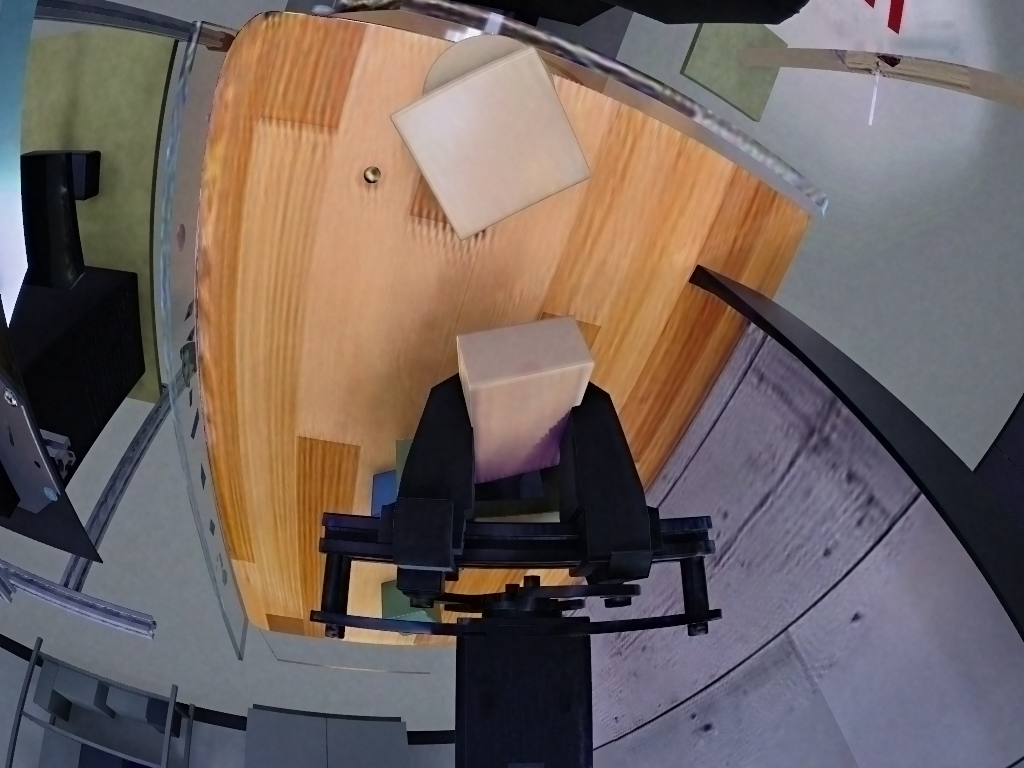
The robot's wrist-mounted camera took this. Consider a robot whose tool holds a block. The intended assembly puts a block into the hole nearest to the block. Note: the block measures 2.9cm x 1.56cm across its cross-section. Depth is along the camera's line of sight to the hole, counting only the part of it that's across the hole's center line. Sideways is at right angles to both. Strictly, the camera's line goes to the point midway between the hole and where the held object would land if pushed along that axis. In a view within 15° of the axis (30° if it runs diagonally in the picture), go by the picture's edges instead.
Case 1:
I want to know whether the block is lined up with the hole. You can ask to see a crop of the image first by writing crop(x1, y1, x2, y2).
crop(370, 310, 600, 540)
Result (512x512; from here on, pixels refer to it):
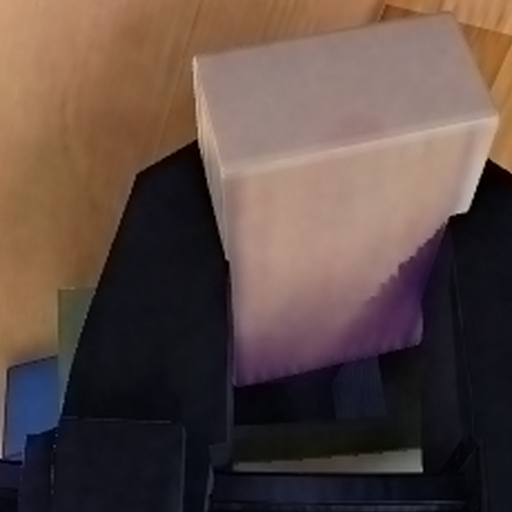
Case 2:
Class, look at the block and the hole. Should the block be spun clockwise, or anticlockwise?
clockwise
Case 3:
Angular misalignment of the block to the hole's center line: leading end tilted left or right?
right
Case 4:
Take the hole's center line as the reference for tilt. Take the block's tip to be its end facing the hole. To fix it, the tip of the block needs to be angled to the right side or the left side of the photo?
It needs to be angled to the left side.
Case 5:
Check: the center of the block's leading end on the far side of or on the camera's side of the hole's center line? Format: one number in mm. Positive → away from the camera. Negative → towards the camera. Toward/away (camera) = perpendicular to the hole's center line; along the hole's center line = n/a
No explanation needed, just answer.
+6.5
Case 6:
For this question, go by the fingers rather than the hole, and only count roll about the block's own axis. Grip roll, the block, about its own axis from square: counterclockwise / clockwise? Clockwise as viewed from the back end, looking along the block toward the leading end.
counterclockwise
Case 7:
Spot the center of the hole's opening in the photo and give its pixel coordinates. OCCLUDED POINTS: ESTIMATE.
(285, 370)
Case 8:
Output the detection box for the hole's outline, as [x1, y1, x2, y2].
[184, 315, 386, 428]
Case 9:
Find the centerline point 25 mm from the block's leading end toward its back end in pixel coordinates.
(324, 246)
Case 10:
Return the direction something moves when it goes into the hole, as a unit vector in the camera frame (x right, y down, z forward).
[-0.18, 0.50, 0.85]
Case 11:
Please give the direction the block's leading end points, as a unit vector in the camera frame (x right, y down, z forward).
[-0.05, 0.54, 0.84]
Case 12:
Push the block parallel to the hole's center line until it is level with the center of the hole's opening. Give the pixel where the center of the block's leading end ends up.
(307, 338)
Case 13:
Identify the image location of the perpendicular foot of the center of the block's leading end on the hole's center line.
(292, 355)
